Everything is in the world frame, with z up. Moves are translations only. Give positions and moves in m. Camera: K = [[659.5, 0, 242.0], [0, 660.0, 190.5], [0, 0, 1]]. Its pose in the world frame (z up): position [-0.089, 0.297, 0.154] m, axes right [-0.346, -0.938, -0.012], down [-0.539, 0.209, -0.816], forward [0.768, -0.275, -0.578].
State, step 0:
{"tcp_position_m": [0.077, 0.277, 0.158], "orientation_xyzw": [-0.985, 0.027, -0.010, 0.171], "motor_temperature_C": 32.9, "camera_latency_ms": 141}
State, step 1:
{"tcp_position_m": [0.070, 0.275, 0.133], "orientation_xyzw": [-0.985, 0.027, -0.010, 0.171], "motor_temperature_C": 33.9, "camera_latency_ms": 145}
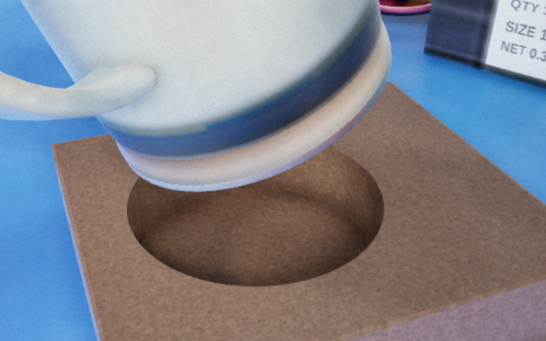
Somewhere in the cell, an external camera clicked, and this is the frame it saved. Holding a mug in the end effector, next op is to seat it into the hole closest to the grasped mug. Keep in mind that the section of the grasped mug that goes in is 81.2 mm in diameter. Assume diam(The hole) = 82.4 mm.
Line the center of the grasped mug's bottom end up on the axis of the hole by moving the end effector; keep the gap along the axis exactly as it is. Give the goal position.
[0.073, 0.272, 0.133]
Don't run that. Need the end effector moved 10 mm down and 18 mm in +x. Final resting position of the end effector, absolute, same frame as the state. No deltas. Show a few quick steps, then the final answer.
Now at [0.070, 0.275, 0.133]
Move by [0.018, 0.000, -0.010]
x: 0.070 + 0.018 = 0.088
y: 0.275 + 0.000 = 0.275
z: 0.133 - 0.010 = 0.123
Answer: [0.088, 0.275, 0.123]
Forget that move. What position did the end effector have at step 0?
[0.077, 0.277, 0.158]
